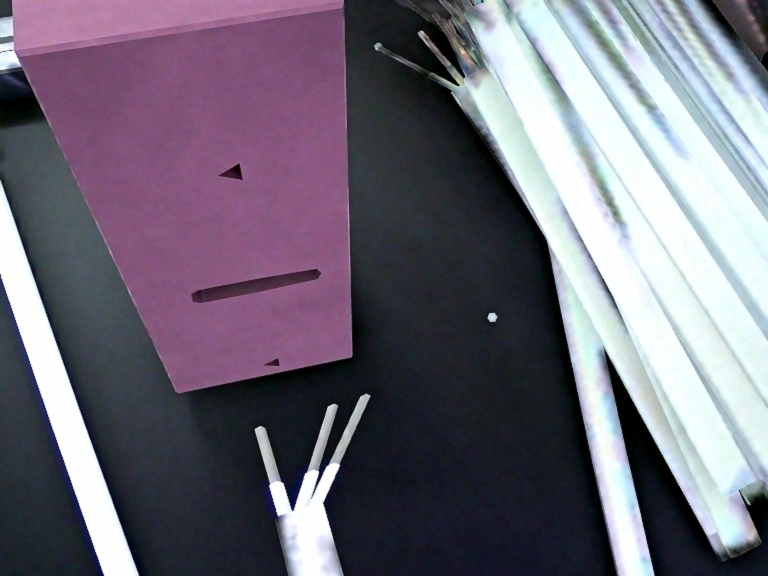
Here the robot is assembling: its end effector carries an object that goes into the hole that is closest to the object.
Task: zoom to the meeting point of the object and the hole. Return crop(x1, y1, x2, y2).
crop(0, 106, 470, 576)
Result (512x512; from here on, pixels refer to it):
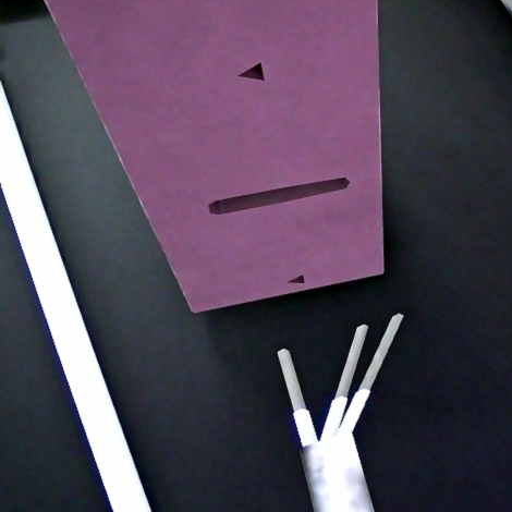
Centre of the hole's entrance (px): (280, 195)
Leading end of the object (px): (341, 334)
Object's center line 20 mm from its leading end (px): (373, 430)
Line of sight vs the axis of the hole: 59 degrees
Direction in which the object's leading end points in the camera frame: [-0.32, -0.69, 0.65]
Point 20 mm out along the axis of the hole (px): (299, 294)
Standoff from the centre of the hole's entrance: 24.7 mm
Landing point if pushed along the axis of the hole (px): (316, 215)
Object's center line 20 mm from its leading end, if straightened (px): (364, 444)
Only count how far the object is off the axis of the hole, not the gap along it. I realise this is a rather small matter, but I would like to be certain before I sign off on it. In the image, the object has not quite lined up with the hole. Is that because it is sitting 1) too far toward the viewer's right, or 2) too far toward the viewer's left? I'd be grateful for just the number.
1
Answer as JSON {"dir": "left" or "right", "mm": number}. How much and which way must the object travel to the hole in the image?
{"dir": "left", "mm": 5.7}
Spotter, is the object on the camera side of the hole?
No
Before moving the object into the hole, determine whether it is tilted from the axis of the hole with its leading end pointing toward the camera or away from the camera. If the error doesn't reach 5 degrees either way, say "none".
Away
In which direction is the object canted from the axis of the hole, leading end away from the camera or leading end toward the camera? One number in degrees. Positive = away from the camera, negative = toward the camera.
+13
